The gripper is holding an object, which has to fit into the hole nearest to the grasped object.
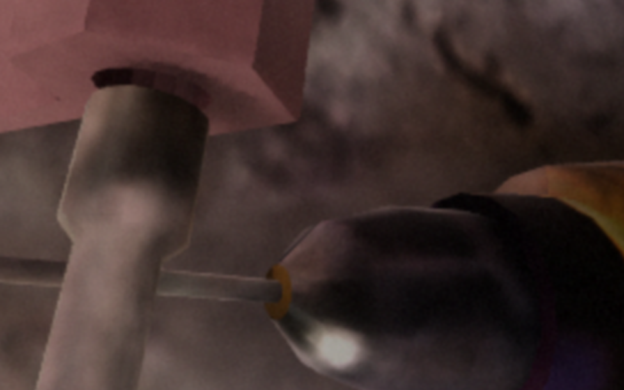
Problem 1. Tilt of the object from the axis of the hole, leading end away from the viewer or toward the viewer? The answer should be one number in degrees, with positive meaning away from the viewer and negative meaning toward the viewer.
9

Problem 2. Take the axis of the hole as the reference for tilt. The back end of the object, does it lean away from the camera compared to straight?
No

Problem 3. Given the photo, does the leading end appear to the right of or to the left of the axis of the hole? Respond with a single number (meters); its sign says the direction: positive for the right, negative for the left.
0.000

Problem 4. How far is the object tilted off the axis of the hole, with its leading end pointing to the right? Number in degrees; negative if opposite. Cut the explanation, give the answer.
1

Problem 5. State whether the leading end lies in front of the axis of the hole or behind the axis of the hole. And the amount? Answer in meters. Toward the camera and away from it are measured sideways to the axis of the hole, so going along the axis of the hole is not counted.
In front, 0.005 m
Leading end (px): (148, 115)
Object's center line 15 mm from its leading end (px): (113, 273)
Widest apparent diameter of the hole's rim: 125 px
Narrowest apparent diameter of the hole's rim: 37 px
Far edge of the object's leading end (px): (143, 140)
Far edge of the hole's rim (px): (148, 107)
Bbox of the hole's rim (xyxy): [90, 67, 213, 110]
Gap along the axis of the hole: 0.004 m
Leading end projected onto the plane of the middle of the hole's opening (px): (156, 76)
